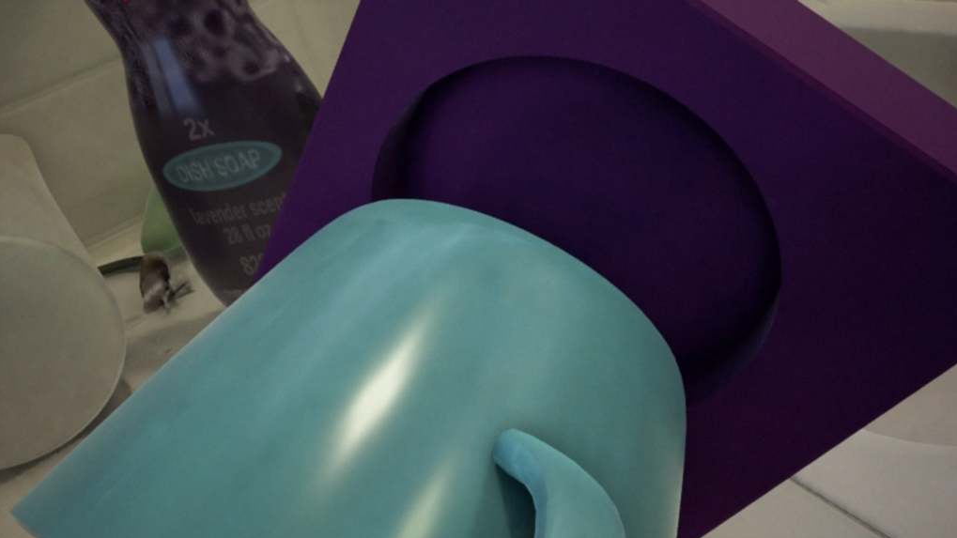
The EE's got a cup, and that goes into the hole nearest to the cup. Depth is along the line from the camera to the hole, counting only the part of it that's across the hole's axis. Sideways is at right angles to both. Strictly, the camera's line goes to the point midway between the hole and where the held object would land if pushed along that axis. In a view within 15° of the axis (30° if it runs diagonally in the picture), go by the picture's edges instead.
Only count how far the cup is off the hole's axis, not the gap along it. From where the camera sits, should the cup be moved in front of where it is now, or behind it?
in front
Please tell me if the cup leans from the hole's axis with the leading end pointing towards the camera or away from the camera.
towards
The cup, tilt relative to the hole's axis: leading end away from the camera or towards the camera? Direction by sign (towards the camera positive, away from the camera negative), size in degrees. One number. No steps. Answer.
23.0
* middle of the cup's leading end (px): [509, 314]
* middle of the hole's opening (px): [560, 259]
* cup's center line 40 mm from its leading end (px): [397, 520]
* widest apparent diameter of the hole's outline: 431 px
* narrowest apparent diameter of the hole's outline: 336 px
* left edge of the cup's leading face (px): [348, 226]
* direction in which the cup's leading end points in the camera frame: [0.45, -0.79, 0.41]
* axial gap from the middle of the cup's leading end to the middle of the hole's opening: 16.6 mm
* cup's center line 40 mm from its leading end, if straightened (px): [407, 481]
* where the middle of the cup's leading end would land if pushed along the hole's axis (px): [541, 261]
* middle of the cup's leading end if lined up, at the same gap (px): [529, 312]
